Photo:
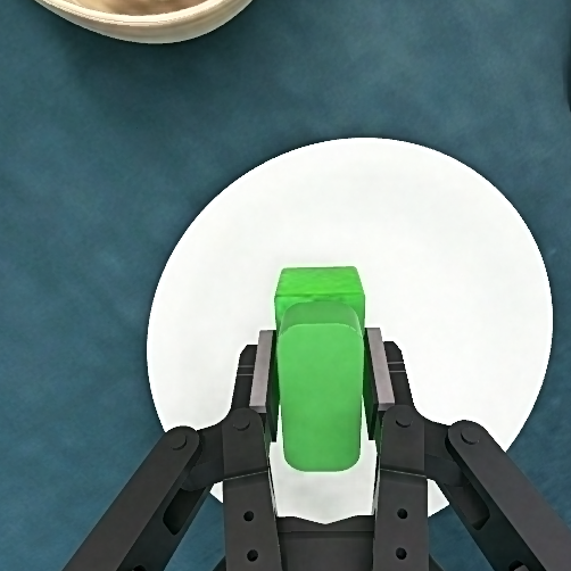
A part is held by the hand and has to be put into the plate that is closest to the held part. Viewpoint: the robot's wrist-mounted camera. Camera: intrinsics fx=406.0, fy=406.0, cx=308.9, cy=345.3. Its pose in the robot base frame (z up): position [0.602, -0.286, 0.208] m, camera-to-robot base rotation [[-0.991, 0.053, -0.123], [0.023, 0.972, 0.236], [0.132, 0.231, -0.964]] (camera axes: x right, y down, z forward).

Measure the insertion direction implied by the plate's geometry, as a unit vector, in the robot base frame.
[0.00, 0.00, -1.00]
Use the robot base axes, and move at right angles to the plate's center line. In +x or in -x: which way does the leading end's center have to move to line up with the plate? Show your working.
Move right ≈ 23.9 mm, along [-1.00, 0.02, 0.00]
Move down in the image ≈ 17.2 mm, along [0.02, 1.00, 0.00]
x: 23.9 × -1.0 + 17.2 × 0.02 = -23.6 mm
So: -x
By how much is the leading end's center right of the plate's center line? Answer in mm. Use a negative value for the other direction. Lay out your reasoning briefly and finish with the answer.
Leading end at (320, 334), plate at (363, 362)
Gap along the axis ≈ 11.1 mm
Pushed straight in, it lands at (316, 329)
Its miss has a component of 47.0 px left
Scale that way ≈ 1.97 px/mm
Offset = 47.0 / 1.97 = 23.9 mm
So: -23.9
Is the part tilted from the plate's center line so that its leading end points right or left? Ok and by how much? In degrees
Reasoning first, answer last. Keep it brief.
Leading end at (320, 334)
50 mm back along its center line: (320, 394)
If it were straight, that would be at (343, 364)
The difference has a component of 20.8 px left
At about 2.83 px/mm, that's 20.8 / 2.83 = 7.3 mm
Its rear end leans asin(7.3 / 50) = 8° that way, so its leading end points right
So: 8° right
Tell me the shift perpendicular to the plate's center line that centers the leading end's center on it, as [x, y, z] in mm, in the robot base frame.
[-23.5, 17.7, 0.0]
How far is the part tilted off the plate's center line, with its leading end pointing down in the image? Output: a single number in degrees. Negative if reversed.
-13
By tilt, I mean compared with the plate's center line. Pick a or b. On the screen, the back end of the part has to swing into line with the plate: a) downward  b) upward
b
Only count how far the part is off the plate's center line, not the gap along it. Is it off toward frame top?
Yes
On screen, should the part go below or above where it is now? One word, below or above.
below
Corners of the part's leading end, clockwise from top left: (281, 266), (357, 265), (354, 392), (288, 393)
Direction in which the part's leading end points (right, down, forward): [0.02, -0.44, 0.90]
